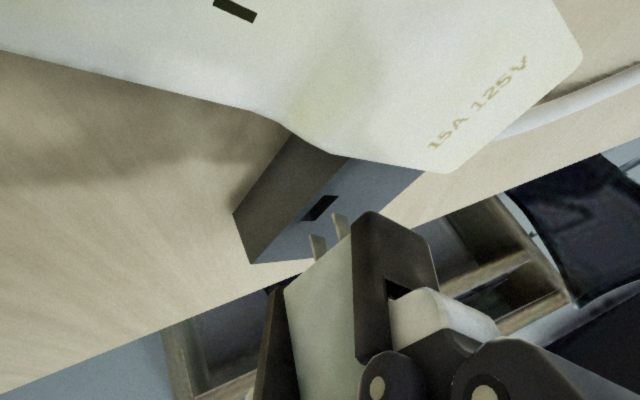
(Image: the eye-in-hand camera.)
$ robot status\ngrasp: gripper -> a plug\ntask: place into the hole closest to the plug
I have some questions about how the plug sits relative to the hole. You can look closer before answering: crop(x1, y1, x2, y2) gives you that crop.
crop(250, 150, 430, 330)
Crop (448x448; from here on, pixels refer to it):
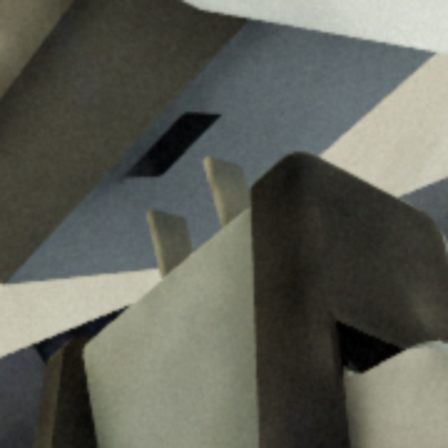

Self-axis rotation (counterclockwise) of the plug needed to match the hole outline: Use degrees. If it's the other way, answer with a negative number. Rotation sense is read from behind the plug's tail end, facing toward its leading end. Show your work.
Across its leading end, its midline runs from (162, 216) to (225, 159)
Matched to the hole, that would run from (163, 217) to (225, 159)
So it's rolled about 1° clockwise
Answer: 1

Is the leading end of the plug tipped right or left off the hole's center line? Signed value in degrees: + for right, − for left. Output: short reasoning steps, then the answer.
Leading end at (193, 189)
30 mm back along its center line: (248, 403)
If it were straight, that would be at (297, 397)
The difference has a component of 44.8 px left
At about 8.61 px/mm, that's 44.8 / 8.61 = 5.2 mm
Its tail end leans asin(5.2 / 30) = 10° that way, so its leading end points right
Answer: 10

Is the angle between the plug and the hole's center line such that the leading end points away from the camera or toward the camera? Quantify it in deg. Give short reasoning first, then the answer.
If it were straight, the plug would be seen about 67° from end-on
It's seen about 56° from end-on
Its tail end leans 67 - 56 = 11° toward the camera, so its leading end points away from the camera
Answer: 11° away

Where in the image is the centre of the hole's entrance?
(171, 146)

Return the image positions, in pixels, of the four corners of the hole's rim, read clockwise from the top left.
(184, 111), (222, 114), (160, 177), (122, 177)

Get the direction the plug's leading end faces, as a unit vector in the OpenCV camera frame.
[-0.20, -0.76, 0.61]

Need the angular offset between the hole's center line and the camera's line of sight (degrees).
64

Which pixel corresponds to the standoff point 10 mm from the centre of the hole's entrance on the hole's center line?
(201, 206)

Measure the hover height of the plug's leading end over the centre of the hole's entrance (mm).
7.6

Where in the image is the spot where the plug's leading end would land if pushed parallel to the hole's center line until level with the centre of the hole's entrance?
(170, 143)
